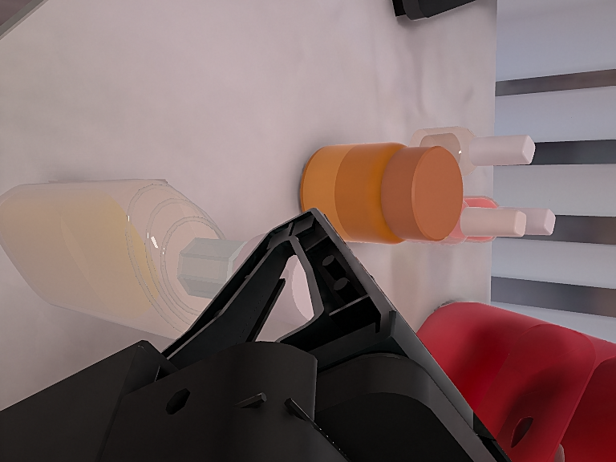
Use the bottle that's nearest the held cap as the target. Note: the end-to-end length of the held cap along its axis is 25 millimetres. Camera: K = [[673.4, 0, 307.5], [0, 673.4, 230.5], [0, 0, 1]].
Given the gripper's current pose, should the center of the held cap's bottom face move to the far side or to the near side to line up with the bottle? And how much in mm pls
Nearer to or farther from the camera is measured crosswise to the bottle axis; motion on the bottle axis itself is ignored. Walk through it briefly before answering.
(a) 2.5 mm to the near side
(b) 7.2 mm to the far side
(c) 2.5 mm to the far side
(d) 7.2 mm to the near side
Leading end at (269,274), bottle at (250,273)
Gap along the axis ≈ 4.2 mm
Pushed straight on, it lands at (257,273)
Its miss has a component of 7.1 px to the far side
Scale that way ≈ 2.87 px/mm
Offset = 7.1 / 2.87 = 2.5 mm
Answer: a

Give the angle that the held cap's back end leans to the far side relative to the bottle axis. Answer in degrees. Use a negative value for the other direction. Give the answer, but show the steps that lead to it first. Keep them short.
If it were straight, the held cap would be seen about 45° from end-on
It's seen about 34° from end-on
Its back end leans 45 - 34 = 11° to the near side, so its leading end points to the far side
Answer: -11

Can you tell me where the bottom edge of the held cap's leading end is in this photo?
(263,316)

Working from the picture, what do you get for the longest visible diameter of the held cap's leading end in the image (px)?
84 px

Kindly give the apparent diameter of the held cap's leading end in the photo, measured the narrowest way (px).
69 px

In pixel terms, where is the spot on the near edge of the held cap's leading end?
(233,270)

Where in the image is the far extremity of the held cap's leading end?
(302,279)

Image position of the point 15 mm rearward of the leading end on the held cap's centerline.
(305,279)

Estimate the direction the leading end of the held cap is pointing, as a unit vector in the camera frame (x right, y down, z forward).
[-0.61, -0.02, 0.80]

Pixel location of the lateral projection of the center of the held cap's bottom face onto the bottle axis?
(261,274)

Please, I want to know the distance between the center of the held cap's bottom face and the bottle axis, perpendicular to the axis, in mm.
2.5 mm
